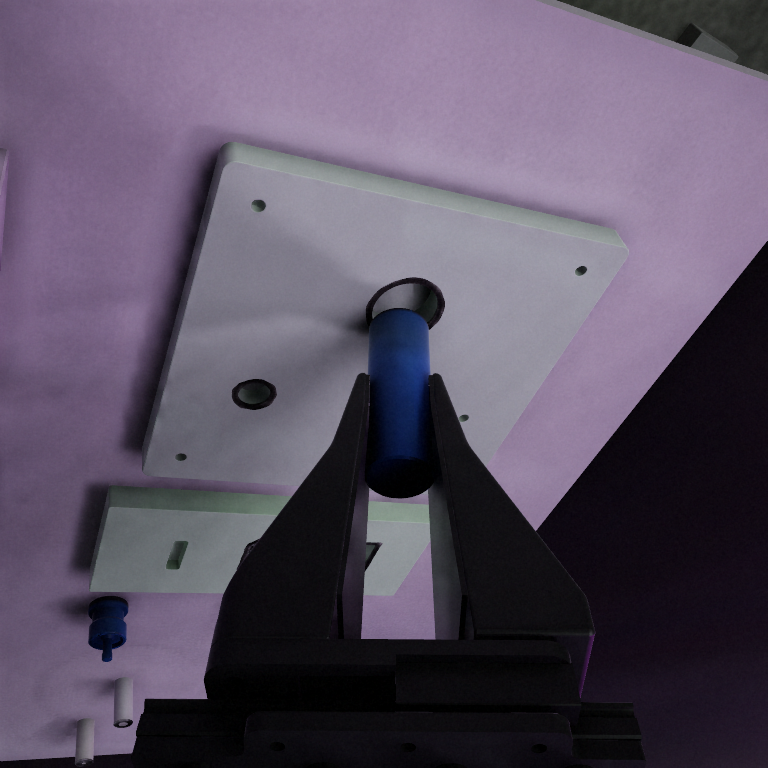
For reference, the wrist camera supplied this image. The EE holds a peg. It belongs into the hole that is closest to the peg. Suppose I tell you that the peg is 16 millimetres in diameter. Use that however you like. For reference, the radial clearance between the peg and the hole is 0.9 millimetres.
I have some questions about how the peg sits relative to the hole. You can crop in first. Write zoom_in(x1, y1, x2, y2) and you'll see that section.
zoom_in(240, 220, 540, 520)
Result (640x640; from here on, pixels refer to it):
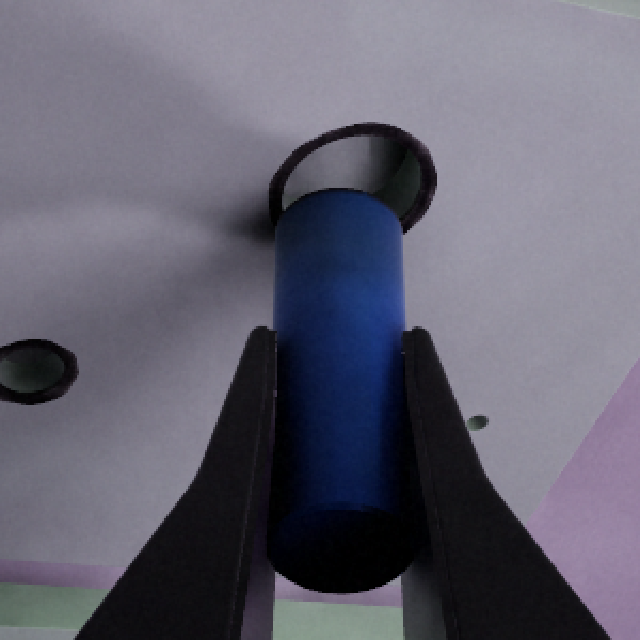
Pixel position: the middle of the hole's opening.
[352, 191]
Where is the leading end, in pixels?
[338, 232]
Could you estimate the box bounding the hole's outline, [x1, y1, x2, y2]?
[282, 135, 421, 245]
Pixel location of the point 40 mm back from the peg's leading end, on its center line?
[340, 480]
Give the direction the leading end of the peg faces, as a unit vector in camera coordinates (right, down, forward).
[0.01, -0.73, 0.69]
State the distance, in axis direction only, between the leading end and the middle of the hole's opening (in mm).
3.9 mm
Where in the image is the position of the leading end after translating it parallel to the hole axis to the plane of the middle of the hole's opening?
[332, 212]
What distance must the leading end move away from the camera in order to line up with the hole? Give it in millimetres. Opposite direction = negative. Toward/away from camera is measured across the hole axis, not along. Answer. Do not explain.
-2.3
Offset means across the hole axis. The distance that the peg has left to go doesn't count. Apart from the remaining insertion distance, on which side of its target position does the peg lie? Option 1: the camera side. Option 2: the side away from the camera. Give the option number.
2
